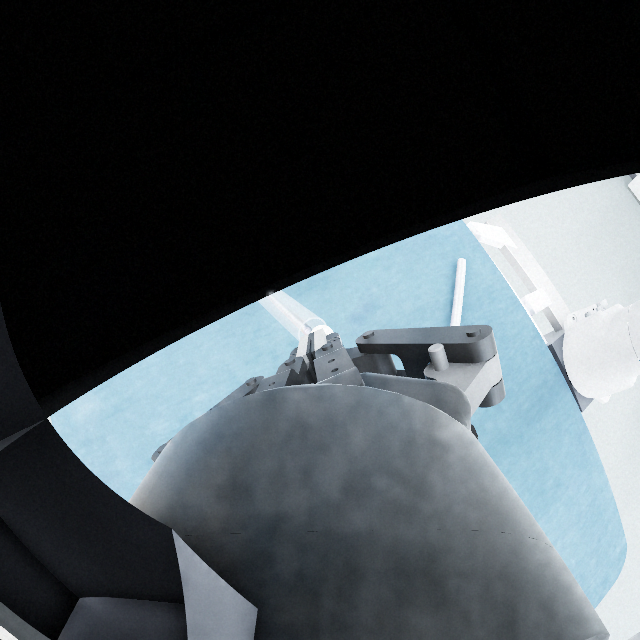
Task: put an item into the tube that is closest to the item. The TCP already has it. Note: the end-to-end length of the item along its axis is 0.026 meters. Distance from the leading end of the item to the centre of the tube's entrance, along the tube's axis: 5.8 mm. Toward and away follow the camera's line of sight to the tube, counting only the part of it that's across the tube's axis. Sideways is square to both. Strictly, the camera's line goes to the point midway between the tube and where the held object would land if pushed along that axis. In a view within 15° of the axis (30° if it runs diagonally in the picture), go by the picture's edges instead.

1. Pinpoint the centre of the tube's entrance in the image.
(313, 332)
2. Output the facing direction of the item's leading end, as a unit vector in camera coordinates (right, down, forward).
[0.00, -0.27, 0.96]
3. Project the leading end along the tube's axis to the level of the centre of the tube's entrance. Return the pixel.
(318, 332)
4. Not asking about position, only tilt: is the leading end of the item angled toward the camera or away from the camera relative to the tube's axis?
Away
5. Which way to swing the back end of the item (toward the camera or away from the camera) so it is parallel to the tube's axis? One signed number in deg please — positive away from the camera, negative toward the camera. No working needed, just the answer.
+23
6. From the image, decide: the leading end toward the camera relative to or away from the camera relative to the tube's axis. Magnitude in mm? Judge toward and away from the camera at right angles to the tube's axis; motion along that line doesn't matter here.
Away, 3.1 mm
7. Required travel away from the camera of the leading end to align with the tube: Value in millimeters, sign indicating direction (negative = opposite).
-3.1
